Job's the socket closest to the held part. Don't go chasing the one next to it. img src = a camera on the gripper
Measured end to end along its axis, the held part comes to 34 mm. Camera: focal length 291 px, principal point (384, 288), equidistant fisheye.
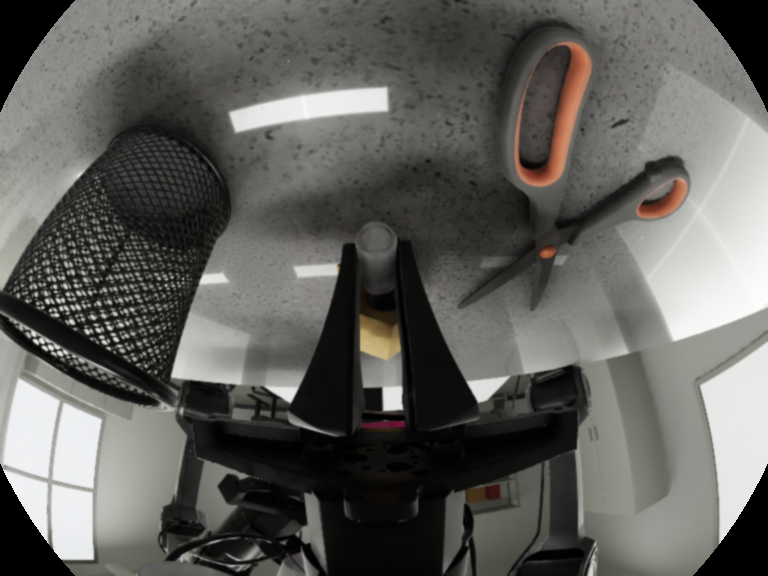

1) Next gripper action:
Swing the held part's rear end 4° right and 8° to the far side, pivoting on its leading end. Shift the held part 4.3 mm right and 2.1 mm to the near side. Then push it straight in.
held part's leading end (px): (379, 281)
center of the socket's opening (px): (386, 295)
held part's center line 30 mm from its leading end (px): (376, 242)
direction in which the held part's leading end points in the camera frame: [0.02, 0.47, 0.88]
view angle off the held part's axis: 30°
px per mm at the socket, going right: 2.0
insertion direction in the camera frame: [-0.06, 0.58, 0.81]
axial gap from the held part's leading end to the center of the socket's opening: 7.9 mm
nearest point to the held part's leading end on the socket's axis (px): (387, 285)
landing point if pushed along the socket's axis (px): (378, 290)
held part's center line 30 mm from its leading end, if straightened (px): (382, 235)
